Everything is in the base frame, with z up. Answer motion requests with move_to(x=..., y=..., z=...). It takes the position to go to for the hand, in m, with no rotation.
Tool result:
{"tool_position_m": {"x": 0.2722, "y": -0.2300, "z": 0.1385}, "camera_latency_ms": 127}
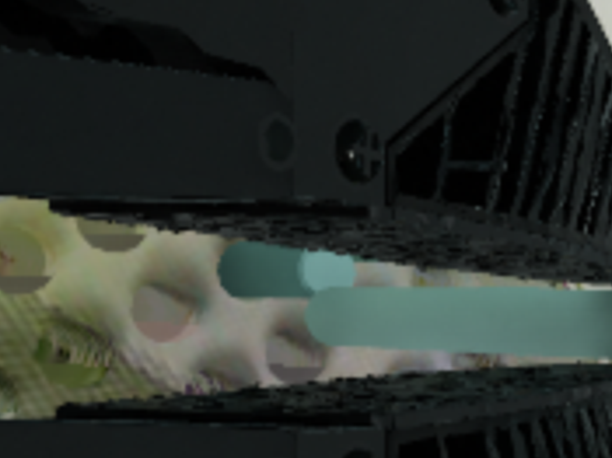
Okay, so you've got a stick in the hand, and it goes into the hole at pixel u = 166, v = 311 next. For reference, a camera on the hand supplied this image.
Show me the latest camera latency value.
127 ms

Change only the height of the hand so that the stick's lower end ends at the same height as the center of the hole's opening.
move_to(x=0.2722, y=-0.2300, z=0.1128)
